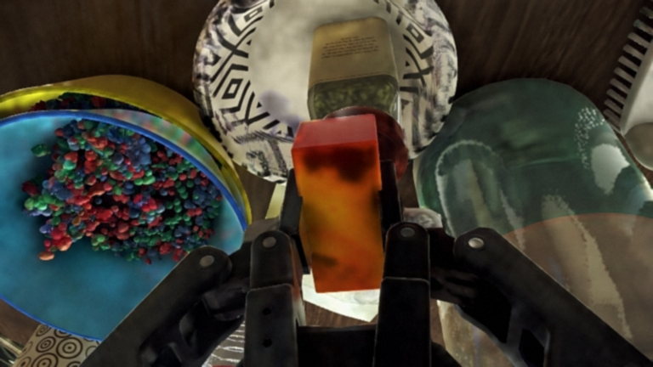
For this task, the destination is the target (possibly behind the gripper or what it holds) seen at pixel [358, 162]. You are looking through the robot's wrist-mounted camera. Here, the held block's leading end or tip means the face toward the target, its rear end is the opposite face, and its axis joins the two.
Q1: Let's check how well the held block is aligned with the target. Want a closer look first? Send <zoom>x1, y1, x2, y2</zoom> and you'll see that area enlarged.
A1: <zoom>240, 30, 500, 290</zoom>
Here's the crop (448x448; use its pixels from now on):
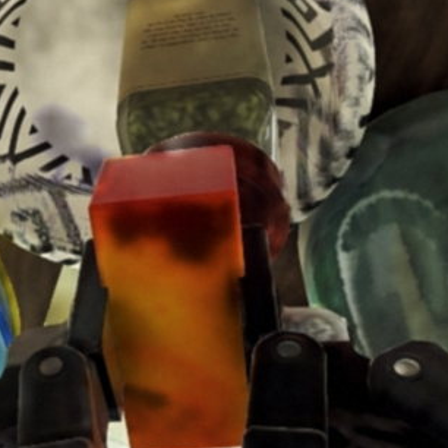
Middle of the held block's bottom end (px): [182, 271]
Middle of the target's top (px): [205, 229]
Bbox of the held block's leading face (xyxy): [102, 143, 253, 381]
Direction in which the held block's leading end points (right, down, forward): [0.06, -0.44, 0.90]
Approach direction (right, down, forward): [0.02, -0.67, 0.74]
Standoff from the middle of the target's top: 23 mm
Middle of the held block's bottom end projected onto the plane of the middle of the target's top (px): [181, 209]
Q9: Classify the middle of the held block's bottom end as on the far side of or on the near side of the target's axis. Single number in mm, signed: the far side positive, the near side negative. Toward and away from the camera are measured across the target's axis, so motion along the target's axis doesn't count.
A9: -7
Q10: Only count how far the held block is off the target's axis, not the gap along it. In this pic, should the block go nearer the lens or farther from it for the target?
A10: Farther
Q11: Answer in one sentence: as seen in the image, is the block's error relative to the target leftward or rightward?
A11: Its error is leftward.
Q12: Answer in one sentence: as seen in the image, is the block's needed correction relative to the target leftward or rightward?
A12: Its needed correction is rightward.
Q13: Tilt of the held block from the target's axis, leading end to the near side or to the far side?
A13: Far side
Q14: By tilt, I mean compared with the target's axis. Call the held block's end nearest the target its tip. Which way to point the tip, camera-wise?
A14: Toward the camera.
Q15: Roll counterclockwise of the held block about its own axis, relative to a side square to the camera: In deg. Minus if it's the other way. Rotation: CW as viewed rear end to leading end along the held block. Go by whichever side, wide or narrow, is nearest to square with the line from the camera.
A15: 9
